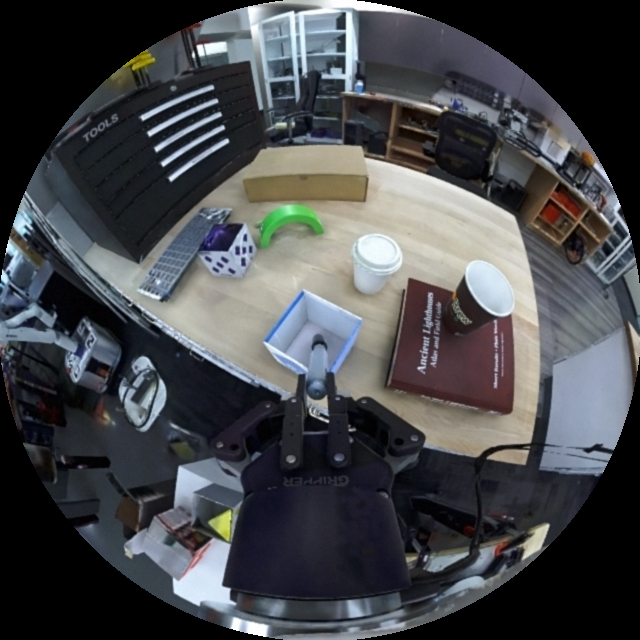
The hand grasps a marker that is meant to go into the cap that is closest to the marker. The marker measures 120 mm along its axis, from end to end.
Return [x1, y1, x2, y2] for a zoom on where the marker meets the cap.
[280, 300, 380, 400]
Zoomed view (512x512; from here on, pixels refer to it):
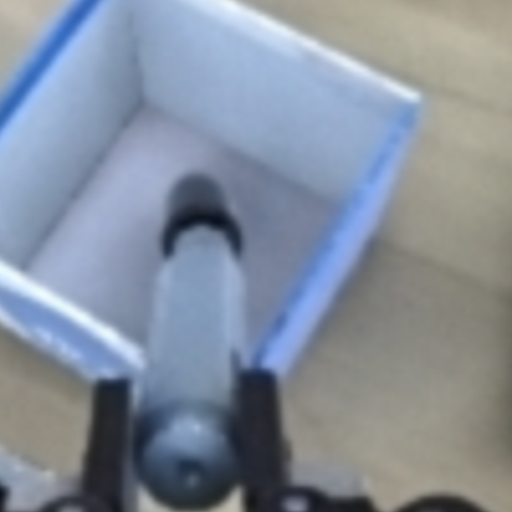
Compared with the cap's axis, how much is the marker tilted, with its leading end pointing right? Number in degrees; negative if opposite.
3
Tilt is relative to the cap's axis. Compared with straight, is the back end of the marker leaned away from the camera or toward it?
Toward the camera
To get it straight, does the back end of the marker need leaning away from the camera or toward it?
Away from the camera
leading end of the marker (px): (202, 253)
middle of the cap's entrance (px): (202, 243)
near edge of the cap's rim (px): (198, 212)
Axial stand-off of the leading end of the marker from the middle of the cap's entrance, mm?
Unclear from this far: about 4 to 36 mm. A closer look would settle it.
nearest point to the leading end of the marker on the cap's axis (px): (203, 254)
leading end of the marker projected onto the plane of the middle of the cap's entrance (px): (201, 243)
